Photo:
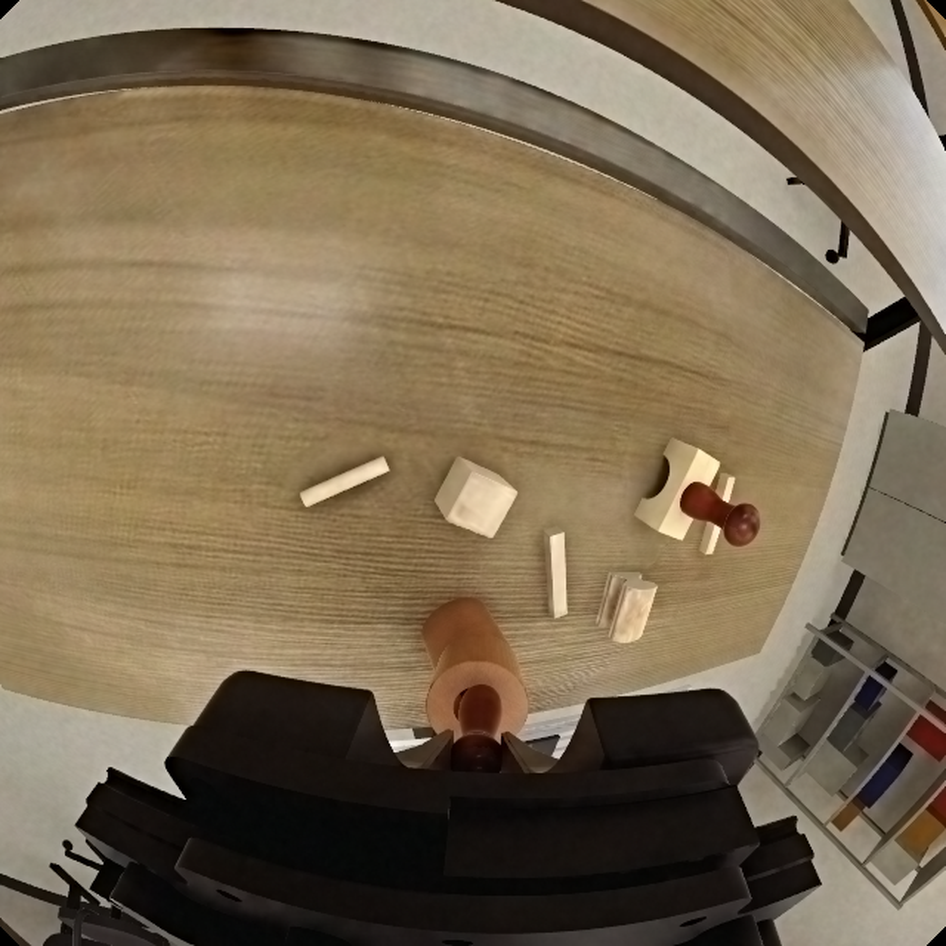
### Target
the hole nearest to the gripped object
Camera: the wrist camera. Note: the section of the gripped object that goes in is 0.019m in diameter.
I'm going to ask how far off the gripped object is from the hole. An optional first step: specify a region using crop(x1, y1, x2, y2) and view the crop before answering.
crop(410, 620, 560, 770)
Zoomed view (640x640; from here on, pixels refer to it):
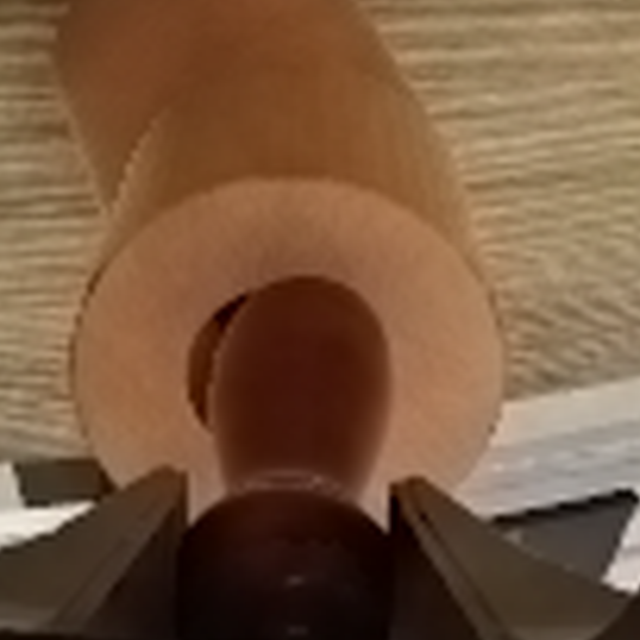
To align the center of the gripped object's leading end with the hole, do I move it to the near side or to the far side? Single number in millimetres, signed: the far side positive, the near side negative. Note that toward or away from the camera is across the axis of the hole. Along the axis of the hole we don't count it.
4.4
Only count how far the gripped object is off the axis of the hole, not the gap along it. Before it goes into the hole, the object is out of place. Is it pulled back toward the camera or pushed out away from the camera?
Pulled back
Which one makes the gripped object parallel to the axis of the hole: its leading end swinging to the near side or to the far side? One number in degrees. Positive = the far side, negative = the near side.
-3.1
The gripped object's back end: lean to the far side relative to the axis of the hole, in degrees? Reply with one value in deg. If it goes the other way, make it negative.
-3.1
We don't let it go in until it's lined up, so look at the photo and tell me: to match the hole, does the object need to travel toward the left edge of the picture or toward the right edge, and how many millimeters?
Toward the left edge, 1.9 mm
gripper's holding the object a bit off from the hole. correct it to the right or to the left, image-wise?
to the left
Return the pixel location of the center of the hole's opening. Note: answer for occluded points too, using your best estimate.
x=287, y=377
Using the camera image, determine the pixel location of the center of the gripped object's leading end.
x=305, y=347
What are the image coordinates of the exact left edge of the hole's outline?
x=185, y=375
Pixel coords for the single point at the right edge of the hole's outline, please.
x=390, y=378
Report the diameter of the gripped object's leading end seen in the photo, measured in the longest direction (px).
163
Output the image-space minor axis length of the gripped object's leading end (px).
146
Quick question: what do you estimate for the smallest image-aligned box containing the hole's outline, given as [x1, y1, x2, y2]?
[185, 286, 390, 465]
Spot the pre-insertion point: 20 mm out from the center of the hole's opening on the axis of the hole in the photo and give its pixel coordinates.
x=285, y=452
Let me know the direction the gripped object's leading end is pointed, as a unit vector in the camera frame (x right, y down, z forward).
[0.04, 0.17, 0.98]
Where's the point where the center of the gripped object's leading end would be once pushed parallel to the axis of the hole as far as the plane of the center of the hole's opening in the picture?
x=305, y=343
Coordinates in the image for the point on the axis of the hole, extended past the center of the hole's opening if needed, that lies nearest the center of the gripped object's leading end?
x=287, y=382
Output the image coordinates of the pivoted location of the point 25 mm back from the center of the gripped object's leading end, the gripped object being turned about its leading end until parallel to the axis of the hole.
x=305, y=440
